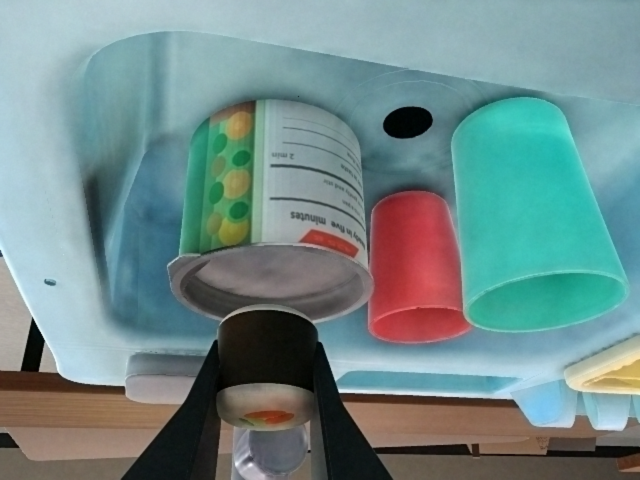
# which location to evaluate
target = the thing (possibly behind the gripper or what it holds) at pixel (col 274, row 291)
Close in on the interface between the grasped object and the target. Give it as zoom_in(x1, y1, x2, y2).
zoom_in(90, 110, 460, 480)
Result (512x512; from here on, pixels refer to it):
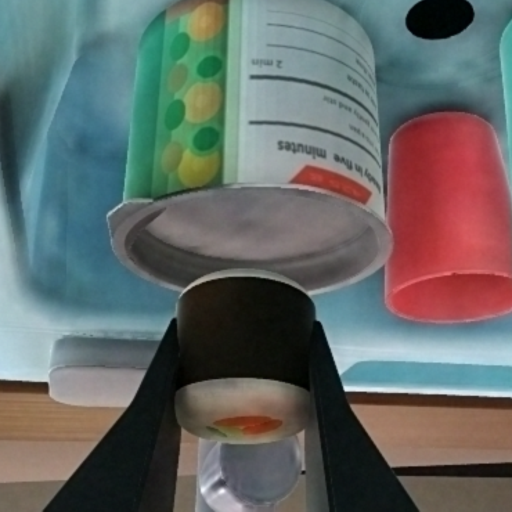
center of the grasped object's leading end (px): [246, 293]
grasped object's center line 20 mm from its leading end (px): [245, 374]
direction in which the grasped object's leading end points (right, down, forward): [-0.03, -0.84, 0.54]
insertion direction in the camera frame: [-0.02, -0.88, 0.48]
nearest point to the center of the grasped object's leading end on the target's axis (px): [254, 286]
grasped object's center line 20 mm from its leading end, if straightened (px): [245, 376]
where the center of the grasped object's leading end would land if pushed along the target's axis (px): [247, 258]
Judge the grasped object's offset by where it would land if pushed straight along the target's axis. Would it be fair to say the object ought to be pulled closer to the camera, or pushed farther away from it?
pulled
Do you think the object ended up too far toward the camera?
No
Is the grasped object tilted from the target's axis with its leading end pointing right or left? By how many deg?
0°
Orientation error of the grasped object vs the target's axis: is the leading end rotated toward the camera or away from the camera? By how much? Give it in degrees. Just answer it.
4° away
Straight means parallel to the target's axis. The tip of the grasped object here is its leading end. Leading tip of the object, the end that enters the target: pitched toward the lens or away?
Away
